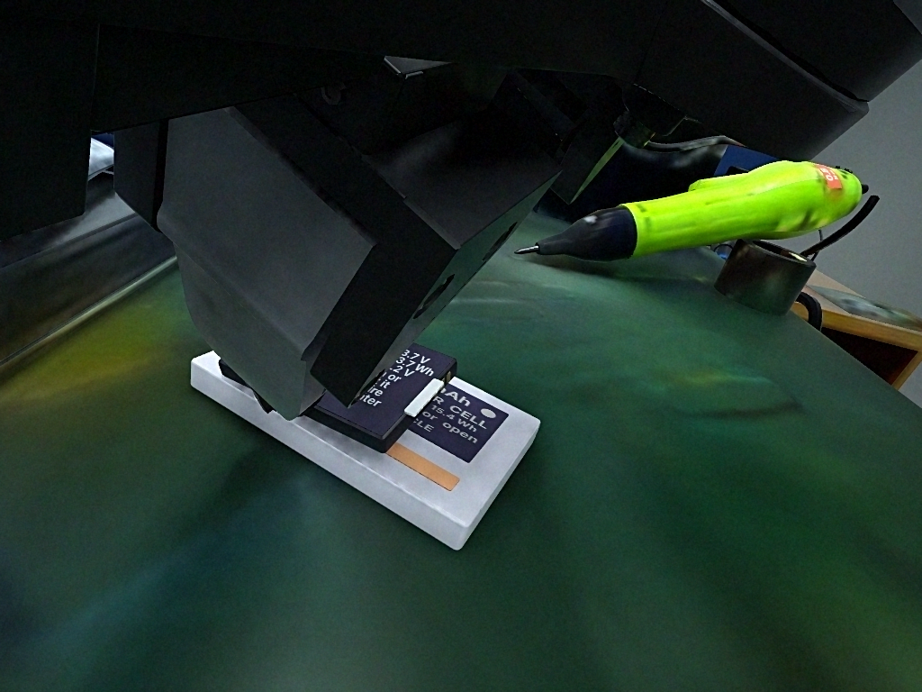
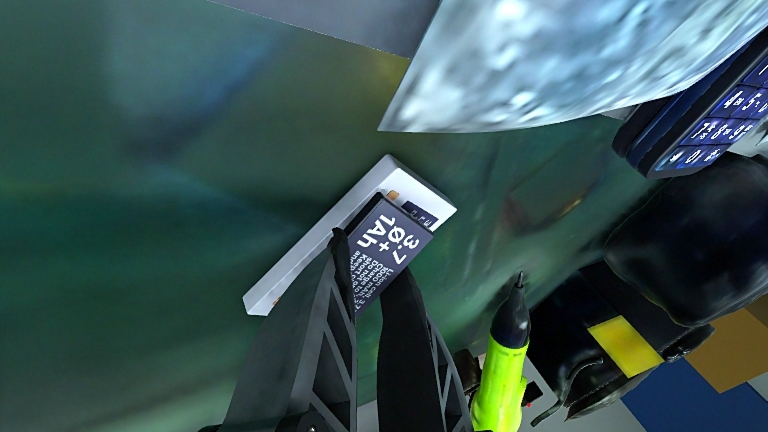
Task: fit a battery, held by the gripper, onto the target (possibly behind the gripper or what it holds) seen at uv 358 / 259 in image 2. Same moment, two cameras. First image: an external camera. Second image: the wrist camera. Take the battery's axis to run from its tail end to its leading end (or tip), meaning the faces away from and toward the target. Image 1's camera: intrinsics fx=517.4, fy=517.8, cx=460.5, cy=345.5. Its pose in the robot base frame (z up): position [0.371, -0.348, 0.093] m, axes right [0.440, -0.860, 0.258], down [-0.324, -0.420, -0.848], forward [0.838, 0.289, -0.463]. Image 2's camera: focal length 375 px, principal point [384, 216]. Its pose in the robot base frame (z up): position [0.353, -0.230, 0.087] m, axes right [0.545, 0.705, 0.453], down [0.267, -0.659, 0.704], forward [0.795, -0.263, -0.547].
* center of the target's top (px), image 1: [377, 390]
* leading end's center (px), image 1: [341, 374]
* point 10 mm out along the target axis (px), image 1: [384, 360]
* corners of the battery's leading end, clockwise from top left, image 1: [220, 375], [308, 314], [459, 373], [385, 456]
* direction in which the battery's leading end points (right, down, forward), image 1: [-0.02, 0.79, 0.61]
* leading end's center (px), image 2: [360, 260]
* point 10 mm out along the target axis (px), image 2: [369, 278]
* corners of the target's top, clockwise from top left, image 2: [245, 315], [399, 166], [459, 210], [332, 321]
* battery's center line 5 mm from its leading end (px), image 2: [365, 268]
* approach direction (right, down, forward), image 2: [-0.45, -0.70, 0.55]
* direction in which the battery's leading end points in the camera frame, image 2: [-0.40, -0.52, 0.76]
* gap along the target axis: 7.3 mm
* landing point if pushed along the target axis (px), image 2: [352, 246]
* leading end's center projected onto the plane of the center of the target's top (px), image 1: [336, 397]
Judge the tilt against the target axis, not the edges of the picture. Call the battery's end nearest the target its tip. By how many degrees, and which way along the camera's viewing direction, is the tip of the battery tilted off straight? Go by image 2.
16° away from the camera
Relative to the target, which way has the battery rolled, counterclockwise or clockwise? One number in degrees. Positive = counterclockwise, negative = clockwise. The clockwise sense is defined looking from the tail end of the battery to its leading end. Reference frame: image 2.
-1
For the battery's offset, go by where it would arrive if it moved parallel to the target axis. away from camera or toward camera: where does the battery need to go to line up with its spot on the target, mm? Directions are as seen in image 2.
away from camera, 12.1 mm
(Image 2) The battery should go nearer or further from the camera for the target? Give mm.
Further, 12.1 mm.
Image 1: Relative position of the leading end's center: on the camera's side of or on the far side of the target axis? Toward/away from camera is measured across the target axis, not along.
camera's side
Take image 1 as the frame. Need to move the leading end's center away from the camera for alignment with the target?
yes
